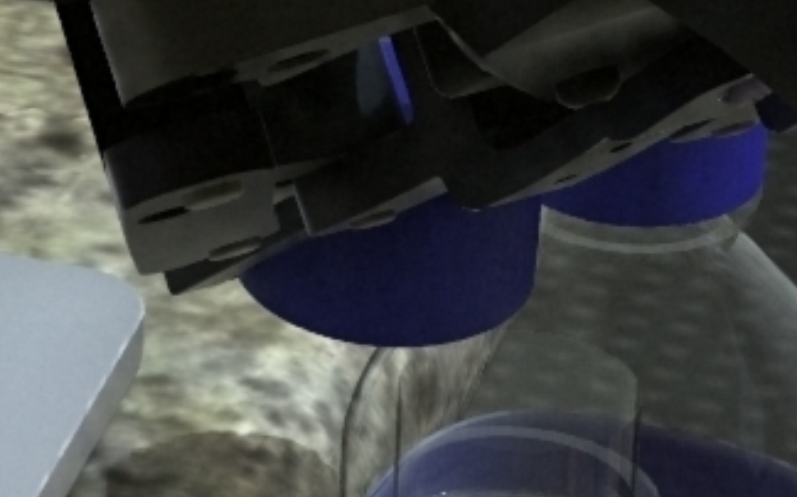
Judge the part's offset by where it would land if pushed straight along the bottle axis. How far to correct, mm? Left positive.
-15 mm
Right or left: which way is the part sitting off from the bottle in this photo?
left
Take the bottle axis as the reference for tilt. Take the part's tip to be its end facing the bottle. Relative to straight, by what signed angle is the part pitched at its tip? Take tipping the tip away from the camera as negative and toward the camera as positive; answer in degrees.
-4°
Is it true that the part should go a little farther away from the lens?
No
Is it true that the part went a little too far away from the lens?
Yes
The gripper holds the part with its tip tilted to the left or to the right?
The tip is tilted to the left.
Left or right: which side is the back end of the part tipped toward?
Right
